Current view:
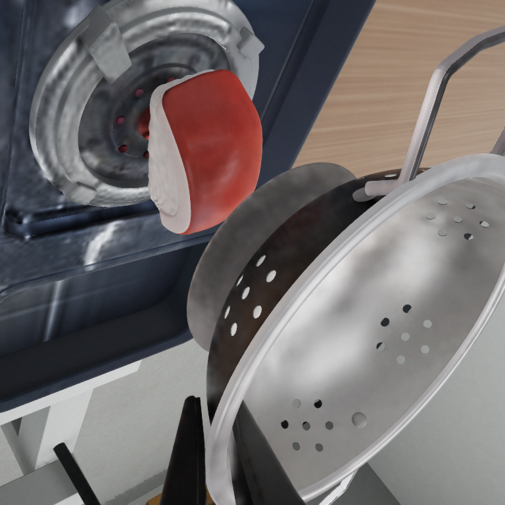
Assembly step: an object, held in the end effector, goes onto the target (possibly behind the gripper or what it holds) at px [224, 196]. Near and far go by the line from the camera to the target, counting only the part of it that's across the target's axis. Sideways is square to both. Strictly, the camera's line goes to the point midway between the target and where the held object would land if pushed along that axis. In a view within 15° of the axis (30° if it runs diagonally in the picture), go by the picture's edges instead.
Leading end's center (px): (281, 264)
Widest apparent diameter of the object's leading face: 229 px
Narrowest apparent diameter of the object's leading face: 128 px
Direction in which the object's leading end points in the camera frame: [-0.60, -0.53, 0.60]
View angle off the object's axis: 56.3°
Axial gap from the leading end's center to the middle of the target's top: 0.0337 m
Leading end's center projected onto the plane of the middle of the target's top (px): (211, 184)
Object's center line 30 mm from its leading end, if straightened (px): (356, 350)

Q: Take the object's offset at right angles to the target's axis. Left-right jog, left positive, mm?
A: -0.6 mm

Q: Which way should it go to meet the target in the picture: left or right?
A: Right

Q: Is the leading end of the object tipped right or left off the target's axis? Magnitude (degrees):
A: Left, 7.1°

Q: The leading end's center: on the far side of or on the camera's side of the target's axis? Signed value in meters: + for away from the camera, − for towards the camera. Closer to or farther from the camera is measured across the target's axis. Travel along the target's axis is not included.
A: -0.0091

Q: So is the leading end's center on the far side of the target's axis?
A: No

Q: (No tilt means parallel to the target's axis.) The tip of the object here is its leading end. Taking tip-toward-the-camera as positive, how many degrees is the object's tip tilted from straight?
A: -10.9 degrees

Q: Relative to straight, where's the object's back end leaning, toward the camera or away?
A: It's leaning toward the camera.
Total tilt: 13.0°
